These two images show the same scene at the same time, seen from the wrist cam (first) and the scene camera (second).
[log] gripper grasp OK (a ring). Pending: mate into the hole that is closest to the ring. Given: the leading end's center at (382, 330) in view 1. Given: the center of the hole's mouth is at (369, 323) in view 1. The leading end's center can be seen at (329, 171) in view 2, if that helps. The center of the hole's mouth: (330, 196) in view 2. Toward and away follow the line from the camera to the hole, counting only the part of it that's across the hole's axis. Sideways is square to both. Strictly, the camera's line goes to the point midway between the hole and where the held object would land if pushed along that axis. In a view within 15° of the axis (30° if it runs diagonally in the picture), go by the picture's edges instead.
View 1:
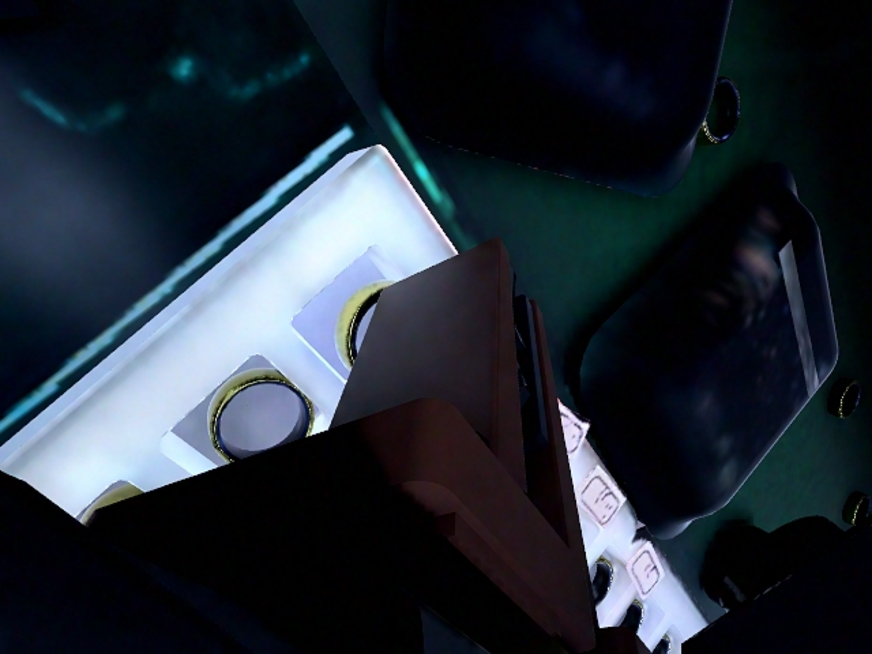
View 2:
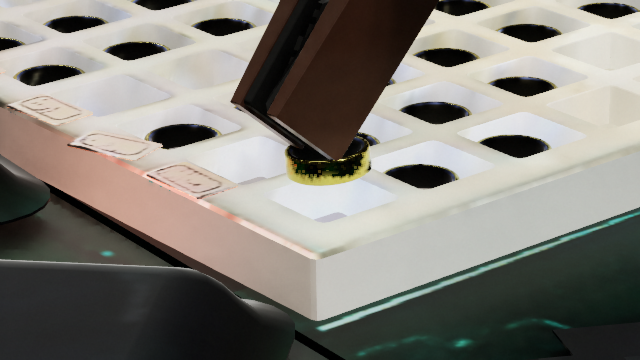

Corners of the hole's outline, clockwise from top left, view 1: (286, 323), (375, 241), (440, 324), (363, 401)
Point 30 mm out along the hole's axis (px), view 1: (428, 355)
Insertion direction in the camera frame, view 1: [-0.48, -0.20, 0.85]
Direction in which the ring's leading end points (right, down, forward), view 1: [-0.55, -0.23, 0.81]
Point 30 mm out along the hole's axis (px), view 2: (329, 93)
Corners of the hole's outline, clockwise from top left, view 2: (260, 194), (337, 170), (401, 197), (323, 223)
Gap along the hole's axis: 7.1 mm
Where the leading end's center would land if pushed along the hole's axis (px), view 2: (329, 195)
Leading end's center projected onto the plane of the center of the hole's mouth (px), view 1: (371, 324)
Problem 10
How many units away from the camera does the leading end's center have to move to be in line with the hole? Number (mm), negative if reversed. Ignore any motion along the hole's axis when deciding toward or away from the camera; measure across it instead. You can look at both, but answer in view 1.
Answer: -0.4
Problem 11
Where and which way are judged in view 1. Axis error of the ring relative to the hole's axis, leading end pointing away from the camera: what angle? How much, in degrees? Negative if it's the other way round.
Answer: -5
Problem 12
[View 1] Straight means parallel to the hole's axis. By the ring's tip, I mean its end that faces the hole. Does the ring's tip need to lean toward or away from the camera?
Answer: It needs to lean away from the camera.
